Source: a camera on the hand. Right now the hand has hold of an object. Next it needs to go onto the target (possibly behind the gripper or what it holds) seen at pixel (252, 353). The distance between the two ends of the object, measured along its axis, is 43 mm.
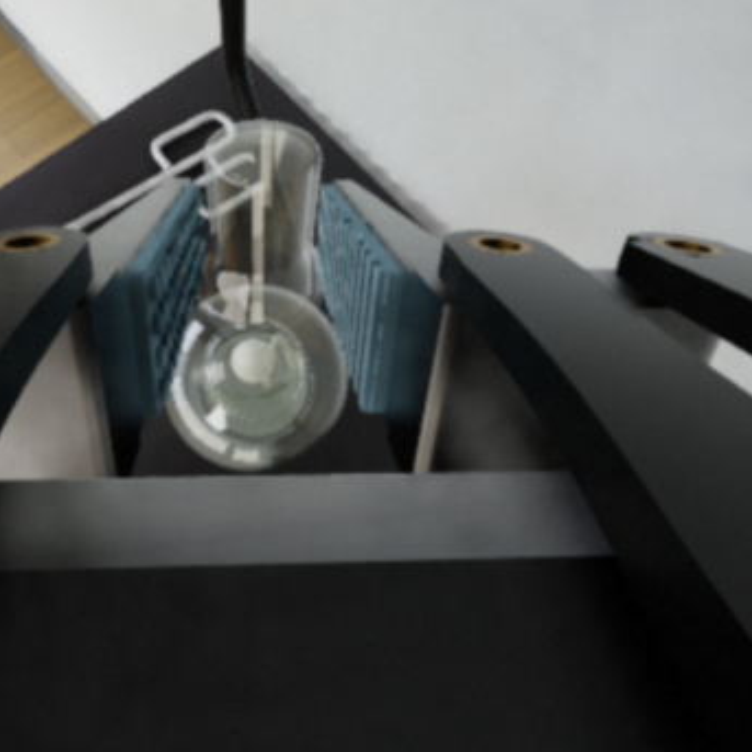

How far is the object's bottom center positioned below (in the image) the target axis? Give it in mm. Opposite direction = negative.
-9.8

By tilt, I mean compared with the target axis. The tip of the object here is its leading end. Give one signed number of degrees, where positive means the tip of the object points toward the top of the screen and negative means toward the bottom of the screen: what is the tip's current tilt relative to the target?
-26
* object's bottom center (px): [261, 282]
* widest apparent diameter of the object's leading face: 129 px
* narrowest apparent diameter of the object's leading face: 94 px
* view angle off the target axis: 10 degrees
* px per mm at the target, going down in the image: 2.6

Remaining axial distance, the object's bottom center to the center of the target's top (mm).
Hard to tell when looking along the axis: probably 45 to 64 mm. A side view would settle it.
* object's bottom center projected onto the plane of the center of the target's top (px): [261, 327]
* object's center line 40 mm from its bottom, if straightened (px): [260, 215]
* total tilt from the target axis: 26 degrees
